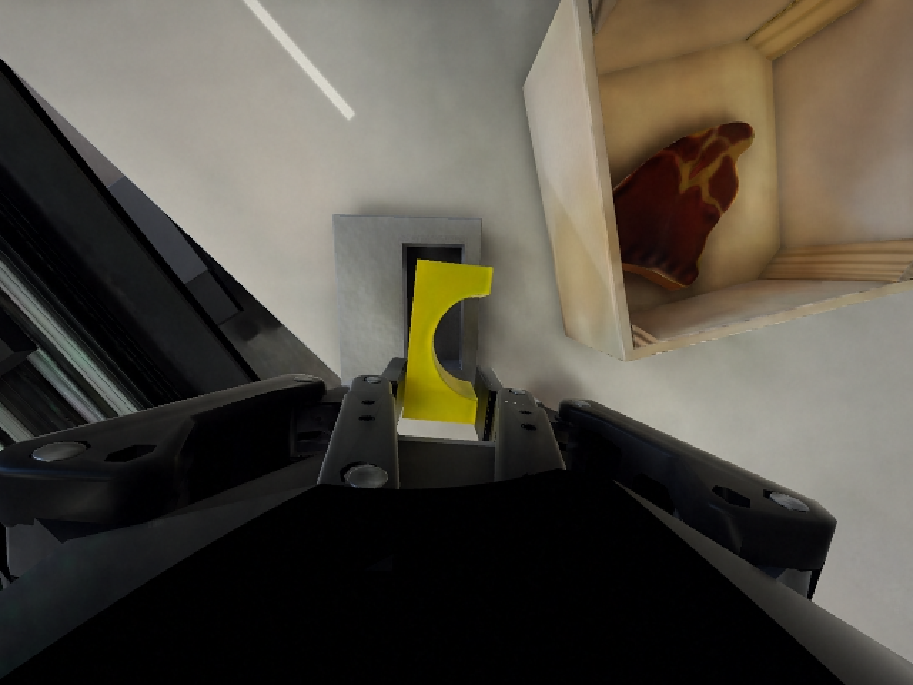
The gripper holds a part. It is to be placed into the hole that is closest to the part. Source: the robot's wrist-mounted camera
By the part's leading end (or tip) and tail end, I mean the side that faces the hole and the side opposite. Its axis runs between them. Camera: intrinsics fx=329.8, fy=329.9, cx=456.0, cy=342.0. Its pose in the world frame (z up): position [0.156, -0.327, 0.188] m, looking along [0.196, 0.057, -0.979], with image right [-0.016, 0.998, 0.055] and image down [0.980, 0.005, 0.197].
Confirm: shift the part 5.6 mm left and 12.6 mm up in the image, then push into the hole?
Not yet. Swing the part's tail end 5 deg down in the image, pivoting on its leading end. Twist it 6 deg counterclockwise, as seen from its tail end. Then make that move, and slide it straight in.
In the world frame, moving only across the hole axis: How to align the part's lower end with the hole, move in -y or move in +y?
-y
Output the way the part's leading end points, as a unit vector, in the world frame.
[0.09, 0.01, -1.00]
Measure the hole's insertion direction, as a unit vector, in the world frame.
[0.00, 0.00, -1.00]
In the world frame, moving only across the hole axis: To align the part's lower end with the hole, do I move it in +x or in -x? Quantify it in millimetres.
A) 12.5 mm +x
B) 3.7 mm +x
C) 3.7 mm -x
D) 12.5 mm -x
D
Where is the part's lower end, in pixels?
(445, 337)
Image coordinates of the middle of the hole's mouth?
(433, 309)
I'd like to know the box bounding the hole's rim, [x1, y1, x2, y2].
[402, 242, 464, 369]
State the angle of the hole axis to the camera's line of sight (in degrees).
6
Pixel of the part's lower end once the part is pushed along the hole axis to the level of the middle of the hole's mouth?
(445, 334)
